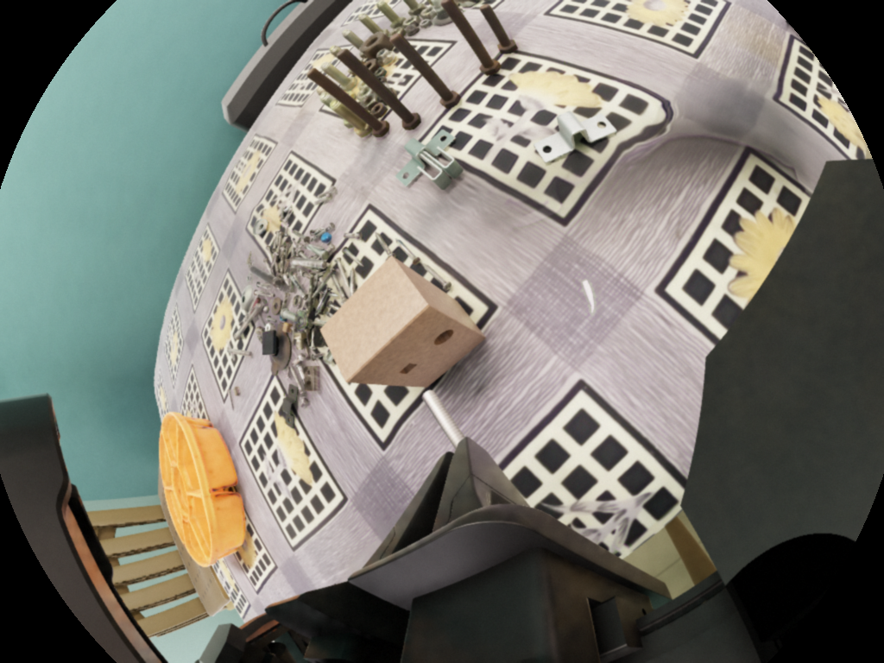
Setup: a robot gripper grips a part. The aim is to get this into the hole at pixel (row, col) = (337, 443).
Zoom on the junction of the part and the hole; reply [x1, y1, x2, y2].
[330, 330, 490, 490]
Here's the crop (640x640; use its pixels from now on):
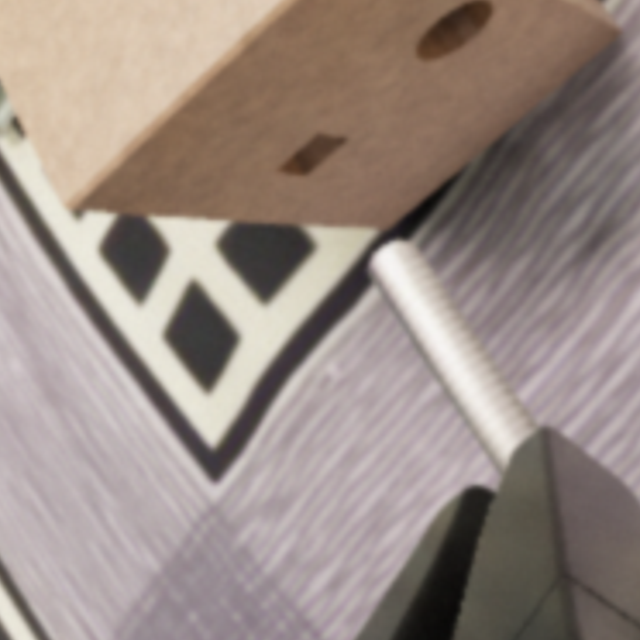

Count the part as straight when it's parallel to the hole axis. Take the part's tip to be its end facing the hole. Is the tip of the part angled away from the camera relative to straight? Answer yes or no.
yes

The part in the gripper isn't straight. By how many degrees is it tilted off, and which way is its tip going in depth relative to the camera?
6°, tip away from the camera

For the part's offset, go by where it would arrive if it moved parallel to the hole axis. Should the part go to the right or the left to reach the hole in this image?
The right

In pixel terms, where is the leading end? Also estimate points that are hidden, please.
(387, 253)

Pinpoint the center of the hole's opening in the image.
(454, 30)

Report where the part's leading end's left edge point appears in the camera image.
(364, 268)

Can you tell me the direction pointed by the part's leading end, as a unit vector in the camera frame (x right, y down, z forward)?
[-0.53, -0.70, 0.49]

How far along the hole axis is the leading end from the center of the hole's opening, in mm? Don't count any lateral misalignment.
17 mm

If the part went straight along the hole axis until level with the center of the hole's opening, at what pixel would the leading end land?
(302, 122)
